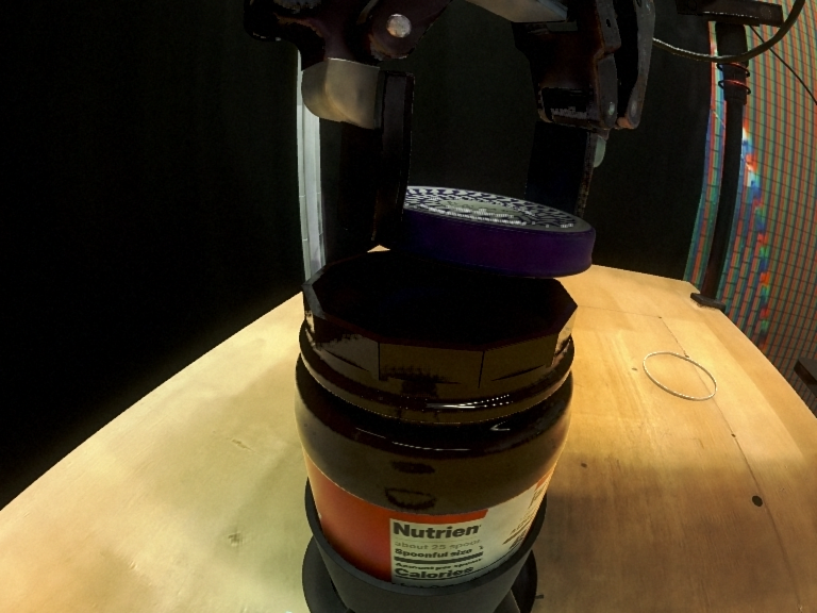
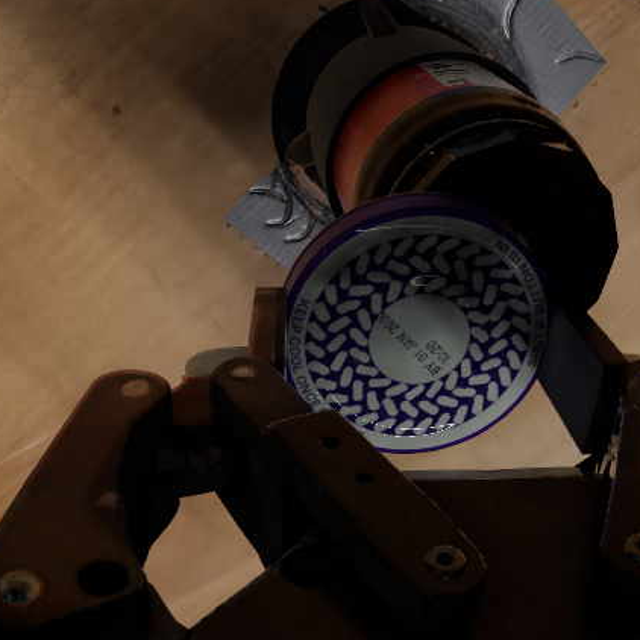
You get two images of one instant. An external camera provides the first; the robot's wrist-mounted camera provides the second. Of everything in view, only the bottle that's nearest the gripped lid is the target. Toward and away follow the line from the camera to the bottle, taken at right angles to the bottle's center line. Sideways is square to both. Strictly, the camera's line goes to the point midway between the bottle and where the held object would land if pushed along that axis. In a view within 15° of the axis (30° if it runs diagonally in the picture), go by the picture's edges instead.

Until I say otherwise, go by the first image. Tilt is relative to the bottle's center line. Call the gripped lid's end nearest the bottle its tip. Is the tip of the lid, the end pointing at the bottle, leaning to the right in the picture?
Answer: No
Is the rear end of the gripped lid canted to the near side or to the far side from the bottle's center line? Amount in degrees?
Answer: 1° to the near side
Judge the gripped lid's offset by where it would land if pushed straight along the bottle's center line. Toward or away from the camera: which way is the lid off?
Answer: Away from the camera
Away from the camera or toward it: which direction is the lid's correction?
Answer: Toward the camera.
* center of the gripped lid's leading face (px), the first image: (476, 235)
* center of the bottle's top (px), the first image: (440, 281)
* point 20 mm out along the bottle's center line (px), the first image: (445, 190)
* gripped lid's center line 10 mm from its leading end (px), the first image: (481, 201)
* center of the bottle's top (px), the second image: (511, 257)
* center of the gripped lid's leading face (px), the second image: (414, 323)
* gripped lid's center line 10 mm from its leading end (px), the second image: (421, 343)
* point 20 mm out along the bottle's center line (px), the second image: (539, 296)
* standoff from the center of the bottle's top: 5.1 mm
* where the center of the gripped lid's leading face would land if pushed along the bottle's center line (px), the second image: (409, 313)
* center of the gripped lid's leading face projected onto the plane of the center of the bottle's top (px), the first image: (475, 252)
